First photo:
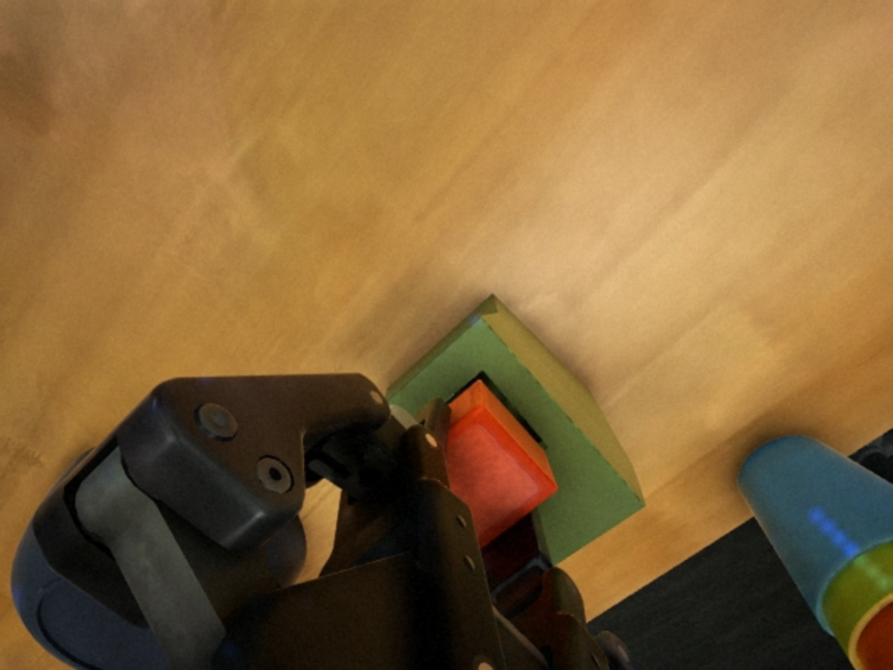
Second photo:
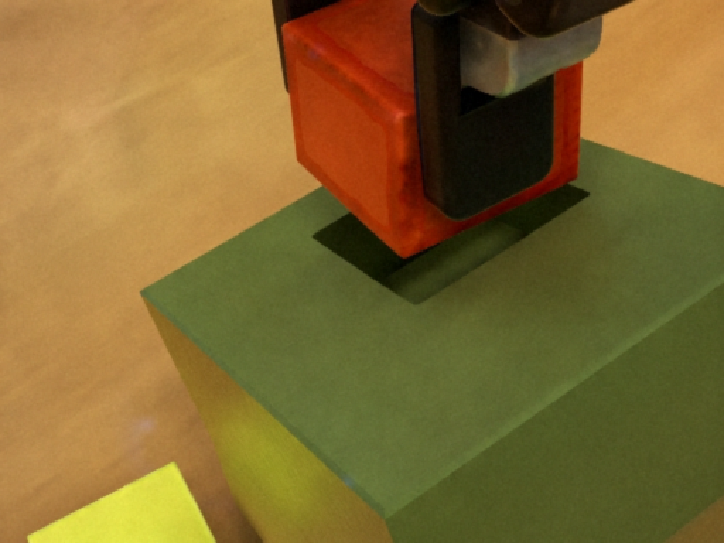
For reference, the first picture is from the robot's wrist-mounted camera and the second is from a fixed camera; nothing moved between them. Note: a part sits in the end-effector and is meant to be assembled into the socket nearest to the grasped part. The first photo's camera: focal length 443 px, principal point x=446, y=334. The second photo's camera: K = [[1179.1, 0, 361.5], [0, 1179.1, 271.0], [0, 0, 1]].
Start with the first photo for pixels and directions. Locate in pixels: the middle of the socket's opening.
x=477, y=438

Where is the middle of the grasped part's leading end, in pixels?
x=473, y=446

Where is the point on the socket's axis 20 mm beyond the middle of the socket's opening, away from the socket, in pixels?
x=465, y=455

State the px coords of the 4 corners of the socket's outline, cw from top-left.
x=412, y=429, x=482, y=369, x=549, y=448, x=473, y=505

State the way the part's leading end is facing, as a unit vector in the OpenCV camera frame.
[0.04, -0.16, 0.99]

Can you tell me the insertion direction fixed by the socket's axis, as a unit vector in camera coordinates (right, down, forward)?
[0.28, -0.08, 0.96]

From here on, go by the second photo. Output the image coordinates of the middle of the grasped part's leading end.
x=432, y=171

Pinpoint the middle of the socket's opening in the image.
x=443, y=216

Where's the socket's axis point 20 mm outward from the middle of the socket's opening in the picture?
x=414, y=122

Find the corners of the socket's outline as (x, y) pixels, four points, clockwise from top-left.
x=306, y=237, x=466, y=143, x=593, y=193, x=416, y=306

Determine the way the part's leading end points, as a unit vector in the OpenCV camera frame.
[0.07, 0.77, 0.63]

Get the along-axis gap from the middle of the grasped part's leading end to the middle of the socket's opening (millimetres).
9.7

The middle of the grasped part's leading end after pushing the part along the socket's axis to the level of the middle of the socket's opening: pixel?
x=446, y=215

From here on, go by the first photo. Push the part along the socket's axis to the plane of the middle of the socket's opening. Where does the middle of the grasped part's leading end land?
x=479, y=438

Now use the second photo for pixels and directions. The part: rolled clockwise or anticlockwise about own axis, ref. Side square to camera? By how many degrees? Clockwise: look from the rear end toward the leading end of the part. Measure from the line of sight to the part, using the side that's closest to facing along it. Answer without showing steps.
34 degrees anticlockwise

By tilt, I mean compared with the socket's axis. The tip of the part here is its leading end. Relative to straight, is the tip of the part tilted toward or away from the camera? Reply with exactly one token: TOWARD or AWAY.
AWAY

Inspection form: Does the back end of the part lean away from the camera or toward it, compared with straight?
The back end leans 8° toward the camera.

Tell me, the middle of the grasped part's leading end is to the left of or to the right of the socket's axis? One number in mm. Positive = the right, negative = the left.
0.5

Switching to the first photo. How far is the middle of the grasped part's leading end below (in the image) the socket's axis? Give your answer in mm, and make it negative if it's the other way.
-0.1
